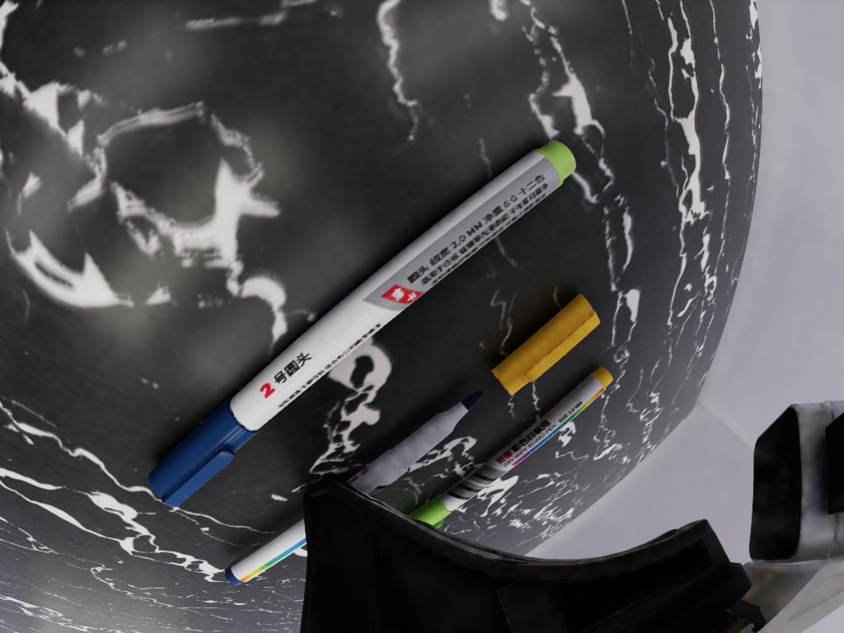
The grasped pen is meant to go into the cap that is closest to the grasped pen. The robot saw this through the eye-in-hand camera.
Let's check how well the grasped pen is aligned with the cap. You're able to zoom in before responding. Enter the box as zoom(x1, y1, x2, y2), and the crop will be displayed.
zoom(400, 350, 540, 490)
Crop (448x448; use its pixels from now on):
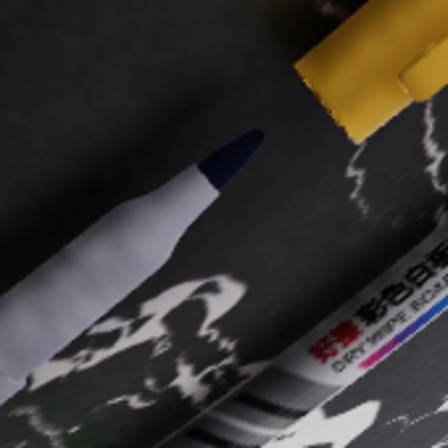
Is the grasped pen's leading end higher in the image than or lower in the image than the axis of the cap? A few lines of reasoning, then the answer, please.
Leading end at (262, 131), cap at (324, 105)
Gap along the axis ≈ 6.8 mm
Pushed straight in, it lands at (313, 90)
Its miss has a component of 18.7 px toward the top of the picture
Scale that way ≈ 9.49 px/mm
Offset = 18.7 / 9.49 = 2.0 mm
=> Higher
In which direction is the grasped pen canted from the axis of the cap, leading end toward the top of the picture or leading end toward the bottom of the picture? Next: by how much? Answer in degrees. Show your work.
Leading end at (262, 131)
30 mm back along its center line: (44, 312)
If it were straight, that would be at (38, 302)
The difference has a component of 12.1 px toward the bottom of the picture
At about 9.31 px/mm, that's 12.1 / 9.31 = 1.3 mm
Its back end leans asin(1.3 / 30) = 2° that way, so its leading end points toward the top of the picture
=> 2° up
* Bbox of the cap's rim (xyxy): [297, 71, 352, 139]
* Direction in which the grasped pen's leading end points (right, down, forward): [0.76, -0.65, 0.01]
